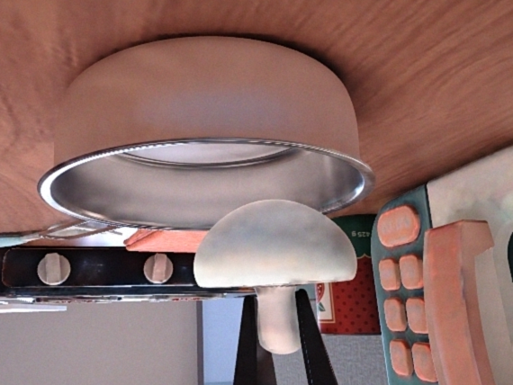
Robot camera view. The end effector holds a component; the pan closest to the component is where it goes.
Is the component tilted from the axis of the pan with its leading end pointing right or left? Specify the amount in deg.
1° left
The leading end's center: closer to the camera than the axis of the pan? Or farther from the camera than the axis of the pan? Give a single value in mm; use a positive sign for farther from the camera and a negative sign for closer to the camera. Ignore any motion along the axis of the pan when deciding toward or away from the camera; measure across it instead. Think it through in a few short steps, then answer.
Leading end at x=269, y=200, pan at x=209, y=201
Gap along the axis ≈ 2.3 mm
Pushed straight in, it lands at x=268, y=192
Its miss has a component of 6.4 px closer to the camera
Scale that way ≈ 0.85 px/mm
Offset = 6.4 / 0.85 = 7.5 mm
Final answer: -7.5
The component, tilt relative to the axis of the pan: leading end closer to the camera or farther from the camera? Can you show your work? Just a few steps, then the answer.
If it were straight, the component would be seen about 76° from end-on
It's seen about 81° from end-on
Its rear end leans 81 - 76 = 5° farther from the camera, so its leading end points closer to the camera
Final answer: closer
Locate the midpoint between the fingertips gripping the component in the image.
x=279, y=298
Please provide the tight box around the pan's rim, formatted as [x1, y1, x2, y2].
[50, 146, 365, 229]
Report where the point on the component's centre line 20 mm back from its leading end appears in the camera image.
x=274, y=269
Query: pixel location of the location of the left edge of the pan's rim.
x=61, y=207
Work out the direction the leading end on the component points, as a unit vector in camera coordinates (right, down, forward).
[-0.05, -0.98, 0.18]
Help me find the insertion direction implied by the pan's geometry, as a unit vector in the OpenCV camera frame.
[-0.03, -0.96, 0.27]
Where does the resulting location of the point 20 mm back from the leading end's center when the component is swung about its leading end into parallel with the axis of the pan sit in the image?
x=273, y=269
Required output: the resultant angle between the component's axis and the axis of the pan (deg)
5
